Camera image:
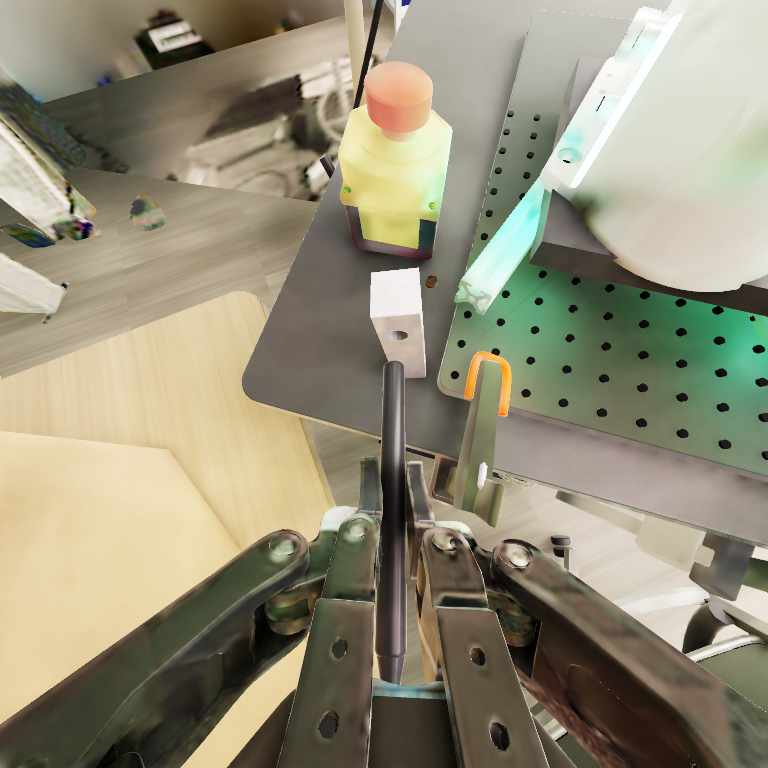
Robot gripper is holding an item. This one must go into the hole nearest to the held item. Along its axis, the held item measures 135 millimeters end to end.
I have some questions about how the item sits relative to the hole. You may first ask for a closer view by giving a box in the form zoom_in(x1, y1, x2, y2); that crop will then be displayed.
zoom_in(340, 310, 500, 470)
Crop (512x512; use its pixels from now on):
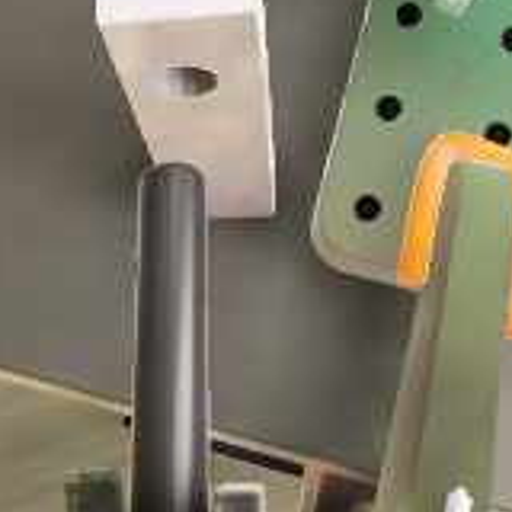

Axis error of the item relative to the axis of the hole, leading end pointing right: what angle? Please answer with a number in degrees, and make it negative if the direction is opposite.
1

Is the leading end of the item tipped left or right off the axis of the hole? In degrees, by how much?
1° right

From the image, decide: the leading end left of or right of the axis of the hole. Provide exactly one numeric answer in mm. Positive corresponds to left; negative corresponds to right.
2

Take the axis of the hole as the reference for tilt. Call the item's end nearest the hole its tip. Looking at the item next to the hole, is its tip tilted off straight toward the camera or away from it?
Its tip is tilted off away from the camera.

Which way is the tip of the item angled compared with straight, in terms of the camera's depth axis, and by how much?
Away from the camera, 12°
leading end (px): (173, 174)
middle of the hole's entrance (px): (183, 82)
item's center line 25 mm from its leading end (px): (171, 311)
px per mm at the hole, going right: 5.9
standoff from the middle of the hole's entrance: 16 mm
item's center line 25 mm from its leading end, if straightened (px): (174, 321)
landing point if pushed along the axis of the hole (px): (172, 89)
